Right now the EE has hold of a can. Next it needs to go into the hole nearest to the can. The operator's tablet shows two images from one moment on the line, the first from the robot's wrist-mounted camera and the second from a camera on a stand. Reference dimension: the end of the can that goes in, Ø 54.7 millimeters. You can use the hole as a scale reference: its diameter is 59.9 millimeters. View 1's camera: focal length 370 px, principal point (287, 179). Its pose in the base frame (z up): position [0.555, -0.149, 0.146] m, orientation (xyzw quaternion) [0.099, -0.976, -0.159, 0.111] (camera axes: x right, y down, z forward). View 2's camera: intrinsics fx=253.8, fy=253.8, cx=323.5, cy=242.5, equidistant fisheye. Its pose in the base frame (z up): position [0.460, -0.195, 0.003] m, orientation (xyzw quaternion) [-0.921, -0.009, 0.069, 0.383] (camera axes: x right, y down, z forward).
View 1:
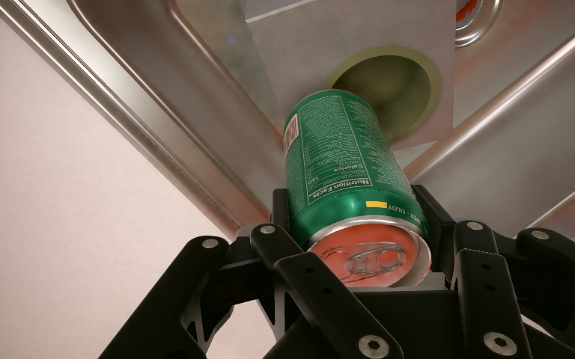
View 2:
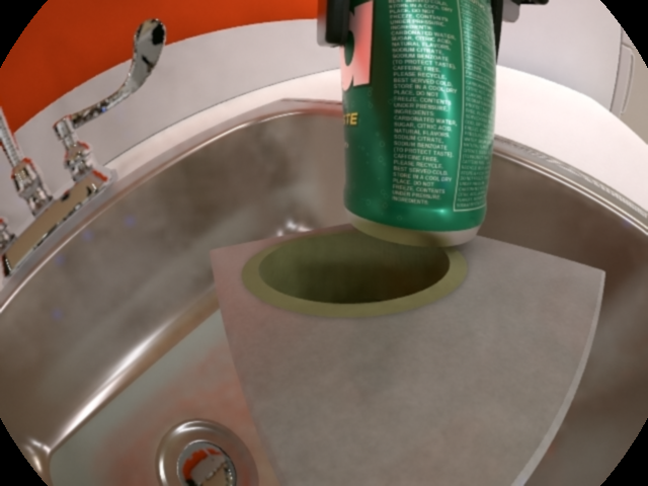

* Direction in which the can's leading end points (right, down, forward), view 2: [0.02, 0.90, 0.43]
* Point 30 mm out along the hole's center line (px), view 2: (348, 159)
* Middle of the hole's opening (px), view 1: (377, 103)
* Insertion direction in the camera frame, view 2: [0.07, 0.96, 0.28]
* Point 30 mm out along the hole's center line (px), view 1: (390, 137)
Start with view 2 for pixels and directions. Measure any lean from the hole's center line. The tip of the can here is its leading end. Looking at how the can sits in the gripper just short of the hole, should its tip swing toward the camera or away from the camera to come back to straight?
Its tip should swing 8° toward the camera.
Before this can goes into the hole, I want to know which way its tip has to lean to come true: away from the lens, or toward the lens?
Toward the lens
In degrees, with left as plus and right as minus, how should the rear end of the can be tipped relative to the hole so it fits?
+5°
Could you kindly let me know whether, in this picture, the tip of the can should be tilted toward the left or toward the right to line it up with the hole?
The tip should be tilted toward the right.
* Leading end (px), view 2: (412, 218)
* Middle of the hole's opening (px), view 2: (353, 255)
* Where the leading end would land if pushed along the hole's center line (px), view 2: (412, 236)
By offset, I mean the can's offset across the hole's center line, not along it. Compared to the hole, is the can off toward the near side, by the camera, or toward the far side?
Toward the far side, 23 mm.
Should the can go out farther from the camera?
No
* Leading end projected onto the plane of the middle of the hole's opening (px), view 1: (327, 121)
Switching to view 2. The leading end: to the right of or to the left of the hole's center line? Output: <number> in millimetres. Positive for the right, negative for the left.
21
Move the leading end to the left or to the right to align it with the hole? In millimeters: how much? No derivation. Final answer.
21 mm left
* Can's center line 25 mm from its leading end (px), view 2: (418, 153)
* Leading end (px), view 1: (329, 129)
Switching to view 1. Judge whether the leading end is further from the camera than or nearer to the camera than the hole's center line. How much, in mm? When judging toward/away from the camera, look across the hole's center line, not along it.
2 mm further
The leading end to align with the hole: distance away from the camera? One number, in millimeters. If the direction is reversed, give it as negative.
-2
